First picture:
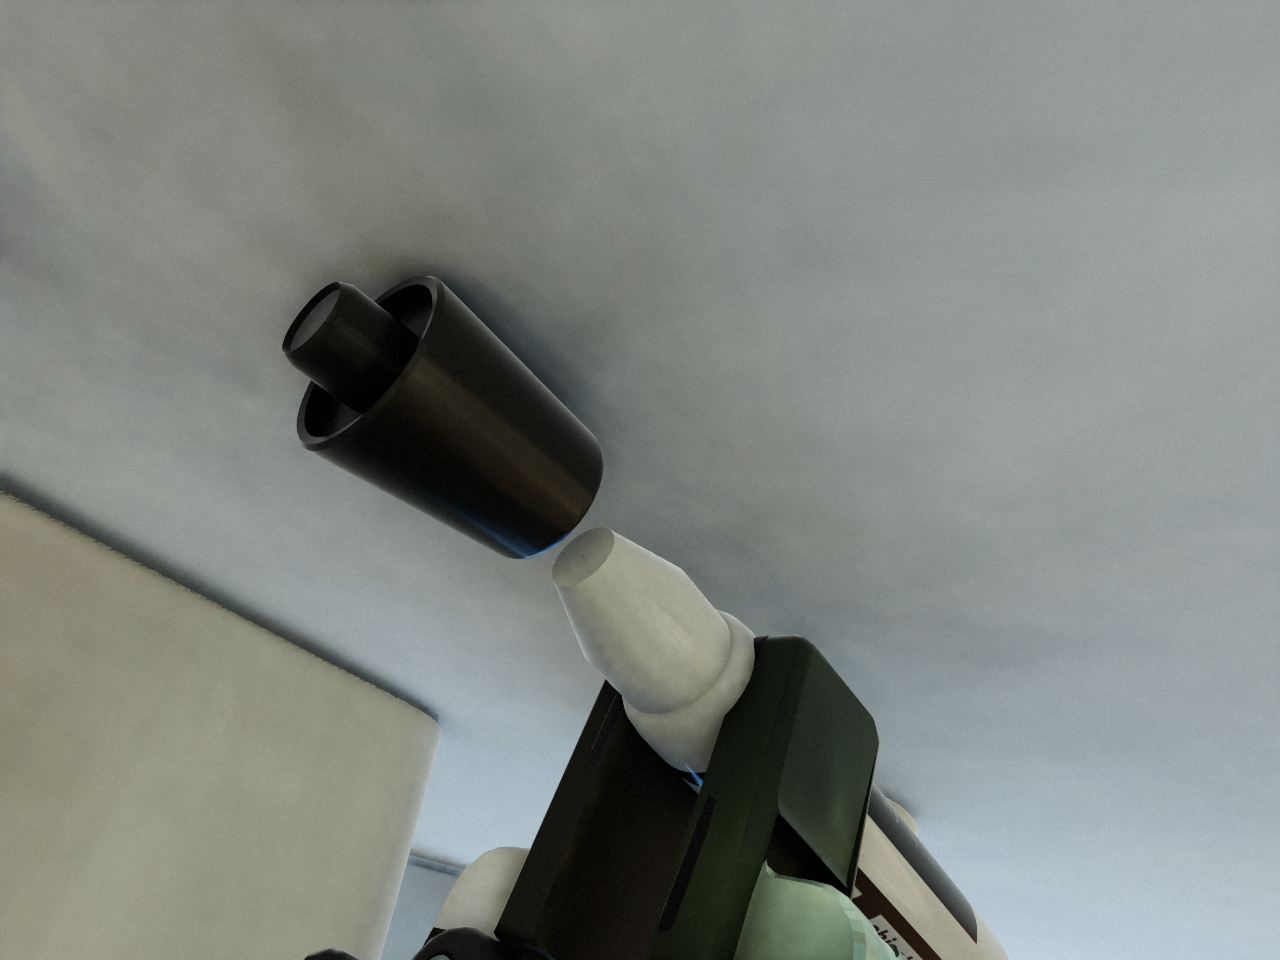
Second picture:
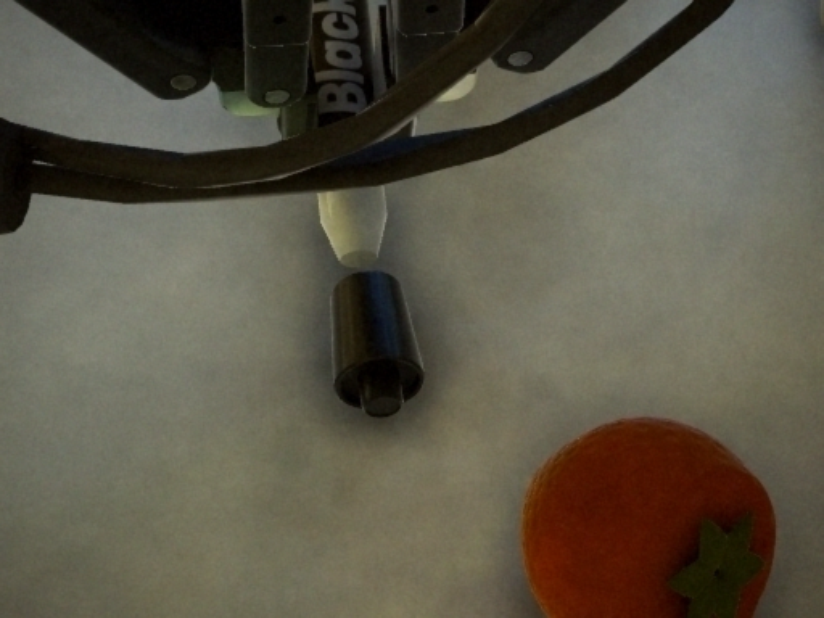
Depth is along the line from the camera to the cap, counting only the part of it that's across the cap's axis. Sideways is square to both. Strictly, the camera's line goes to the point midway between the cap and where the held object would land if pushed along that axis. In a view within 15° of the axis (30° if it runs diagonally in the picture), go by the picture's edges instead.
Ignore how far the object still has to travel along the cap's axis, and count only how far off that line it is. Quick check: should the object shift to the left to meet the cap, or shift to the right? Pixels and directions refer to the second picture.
It should shift to the right.

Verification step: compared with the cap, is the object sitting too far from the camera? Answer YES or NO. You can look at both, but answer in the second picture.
NO

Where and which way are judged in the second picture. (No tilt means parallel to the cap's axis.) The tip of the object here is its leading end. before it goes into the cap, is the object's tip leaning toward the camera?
no
